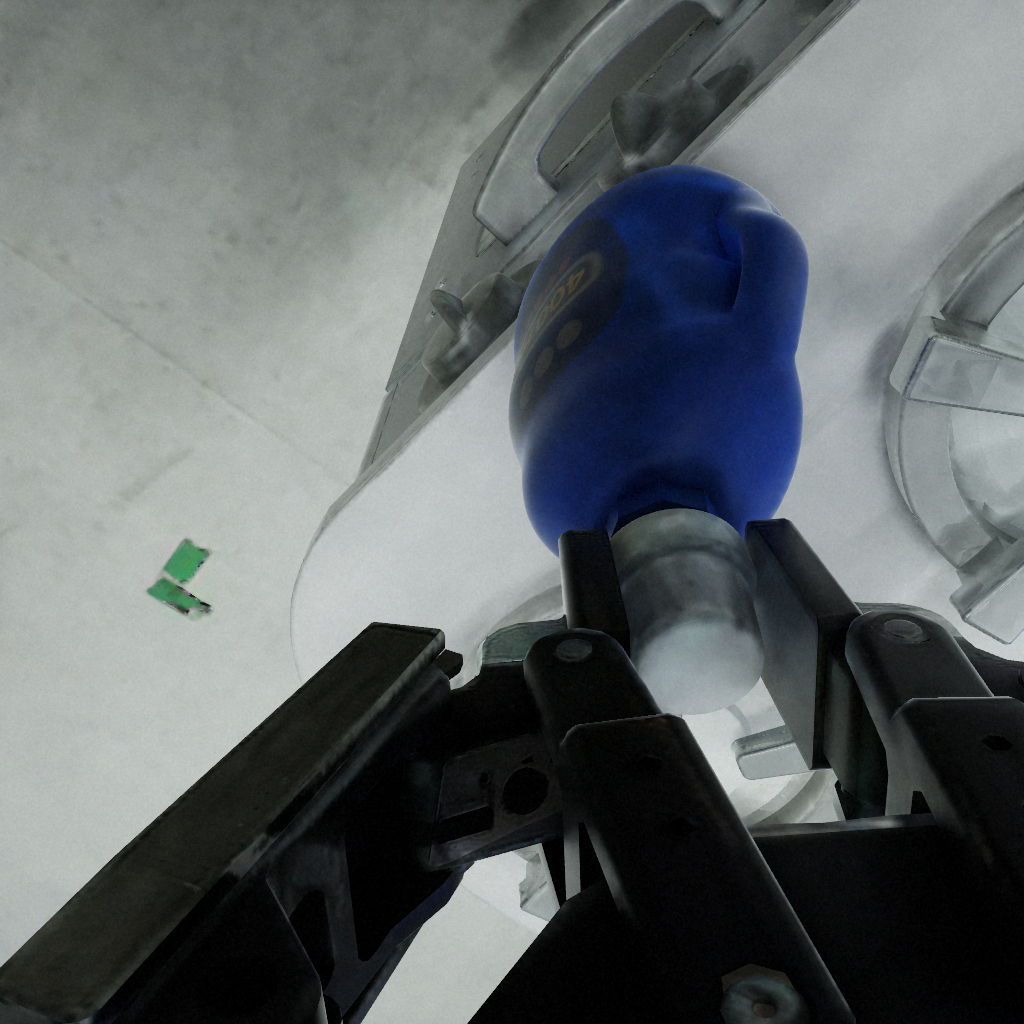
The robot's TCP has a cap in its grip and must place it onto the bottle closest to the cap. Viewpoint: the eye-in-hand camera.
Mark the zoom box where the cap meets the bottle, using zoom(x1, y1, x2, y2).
zoom(460, 480, 730, 750)
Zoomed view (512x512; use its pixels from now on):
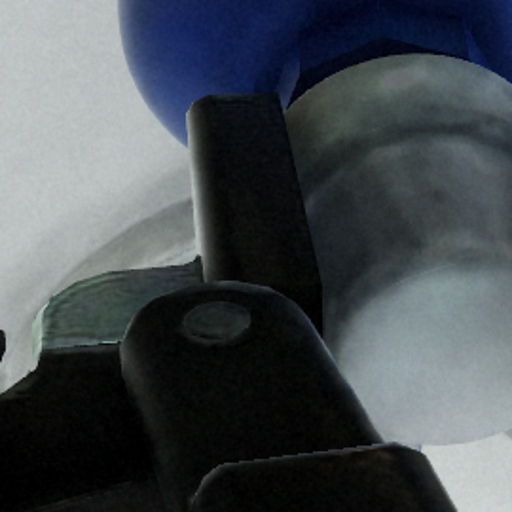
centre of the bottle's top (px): (389, 136)
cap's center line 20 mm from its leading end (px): (446, 325)
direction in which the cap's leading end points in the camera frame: [-0.05, -0.53, 0.85]
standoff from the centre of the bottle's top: 3.3 mm
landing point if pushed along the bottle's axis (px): (398, 150)
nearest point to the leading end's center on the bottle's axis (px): (391, 159)
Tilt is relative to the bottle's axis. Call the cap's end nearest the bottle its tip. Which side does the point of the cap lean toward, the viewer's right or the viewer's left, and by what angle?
The viewer's left, 6.0°
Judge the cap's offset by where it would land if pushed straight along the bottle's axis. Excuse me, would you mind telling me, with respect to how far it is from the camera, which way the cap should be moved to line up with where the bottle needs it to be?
Nearer the camera
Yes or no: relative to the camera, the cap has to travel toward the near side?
Yes
